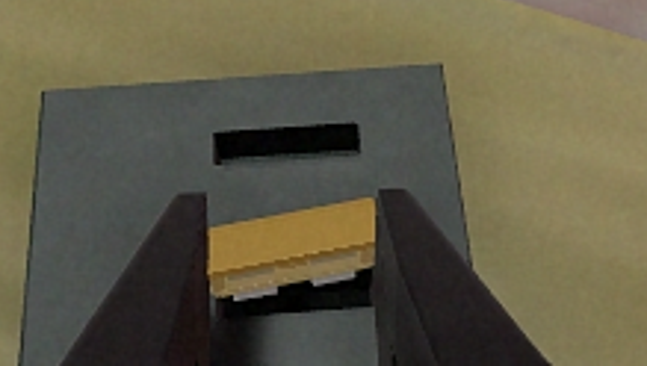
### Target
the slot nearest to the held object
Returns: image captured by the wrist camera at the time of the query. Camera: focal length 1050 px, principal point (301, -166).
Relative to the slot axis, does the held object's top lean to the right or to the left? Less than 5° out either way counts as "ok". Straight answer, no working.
ok
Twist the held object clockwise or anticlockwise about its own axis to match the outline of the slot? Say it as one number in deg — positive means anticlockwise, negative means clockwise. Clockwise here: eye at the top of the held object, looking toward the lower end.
-7
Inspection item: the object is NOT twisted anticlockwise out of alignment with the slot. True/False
False
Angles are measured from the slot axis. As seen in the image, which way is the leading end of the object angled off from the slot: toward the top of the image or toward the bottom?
bottom
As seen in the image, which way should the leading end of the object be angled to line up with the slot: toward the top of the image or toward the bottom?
top
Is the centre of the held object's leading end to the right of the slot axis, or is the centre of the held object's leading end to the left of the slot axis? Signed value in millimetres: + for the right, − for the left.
0
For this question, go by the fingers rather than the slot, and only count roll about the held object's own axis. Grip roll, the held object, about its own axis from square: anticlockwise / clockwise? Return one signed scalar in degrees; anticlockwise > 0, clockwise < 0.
9
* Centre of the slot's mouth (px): (295, 293)
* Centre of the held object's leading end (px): (294, 286)
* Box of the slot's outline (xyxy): [215, 268, 376, 318]
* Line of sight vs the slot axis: 12°
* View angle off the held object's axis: 15°
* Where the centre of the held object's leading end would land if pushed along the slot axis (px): (296, 299)
